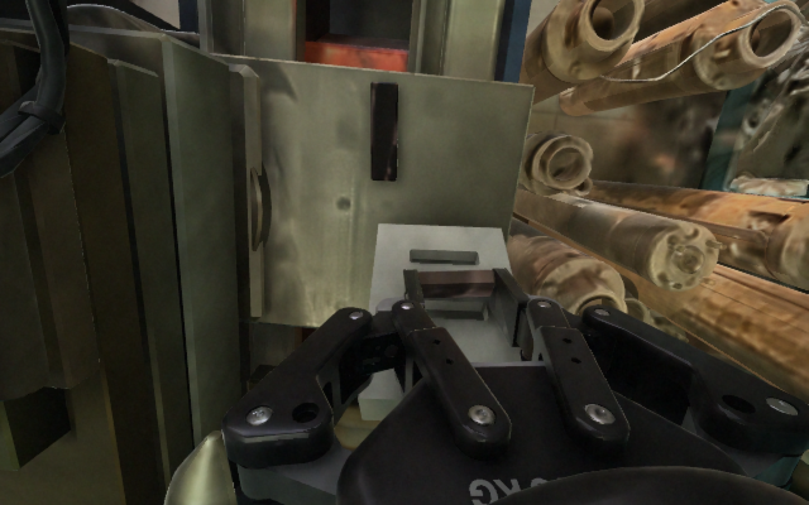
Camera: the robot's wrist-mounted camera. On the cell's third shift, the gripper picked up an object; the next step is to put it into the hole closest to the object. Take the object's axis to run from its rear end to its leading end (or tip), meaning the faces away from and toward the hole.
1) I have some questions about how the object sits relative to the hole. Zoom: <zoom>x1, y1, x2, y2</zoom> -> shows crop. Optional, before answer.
<zoom>380, 230, 520, 370</zoom>
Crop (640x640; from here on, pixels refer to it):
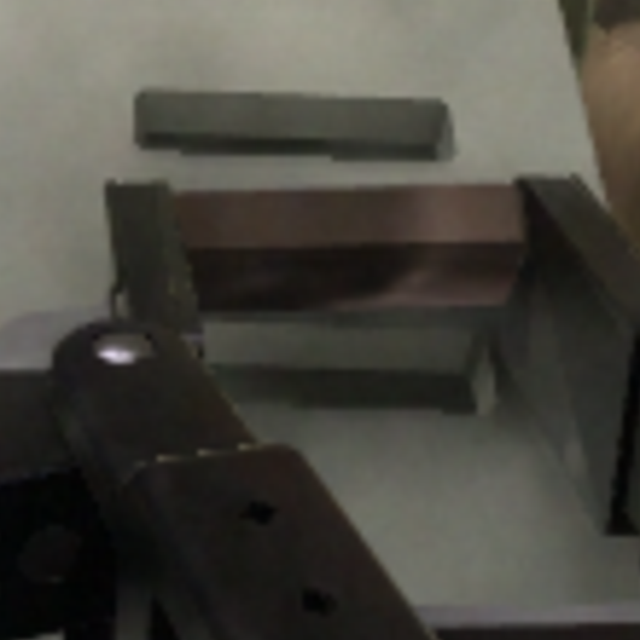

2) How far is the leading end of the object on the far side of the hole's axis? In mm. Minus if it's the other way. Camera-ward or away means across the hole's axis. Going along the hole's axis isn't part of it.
8.2

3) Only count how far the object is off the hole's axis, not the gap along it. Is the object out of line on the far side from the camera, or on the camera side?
On the far side from the camera, 8.2 mm.

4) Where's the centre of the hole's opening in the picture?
(310, 365)

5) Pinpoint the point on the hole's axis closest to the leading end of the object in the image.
(316, 335)

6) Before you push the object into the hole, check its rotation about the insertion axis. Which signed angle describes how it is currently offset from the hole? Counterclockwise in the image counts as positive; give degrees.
+4°

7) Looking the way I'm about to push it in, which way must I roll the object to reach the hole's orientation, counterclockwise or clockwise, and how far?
Clockwise, 4°.

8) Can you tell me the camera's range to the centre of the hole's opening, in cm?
17.9 cm

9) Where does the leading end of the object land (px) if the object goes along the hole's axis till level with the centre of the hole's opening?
(326, 308)

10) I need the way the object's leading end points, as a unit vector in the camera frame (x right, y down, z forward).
[-0.01, 0.54, 0.84]

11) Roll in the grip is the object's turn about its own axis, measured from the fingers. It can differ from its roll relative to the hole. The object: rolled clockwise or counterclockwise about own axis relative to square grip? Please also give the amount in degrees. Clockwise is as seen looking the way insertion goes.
counterclockwise, 1°

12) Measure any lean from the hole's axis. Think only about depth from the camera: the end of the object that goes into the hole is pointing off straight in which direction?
Away from the camera

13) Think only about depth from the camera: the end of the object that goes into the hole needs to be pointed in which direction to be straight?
Toward the camera

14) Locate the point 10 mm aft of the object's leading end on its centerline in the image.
(345, 235)

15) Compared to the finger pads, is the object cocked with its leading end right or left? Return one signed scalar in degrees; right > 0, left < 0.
2

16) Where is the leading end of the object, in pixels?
(333, 277)

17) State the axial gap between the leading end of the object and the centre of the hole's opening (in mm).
5.9 mm

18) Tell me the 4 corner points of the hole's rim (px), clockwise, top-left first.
(129, 318), (485, 332), (499, 414), (127, 400)

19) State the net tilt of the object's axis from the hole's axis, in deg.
10°
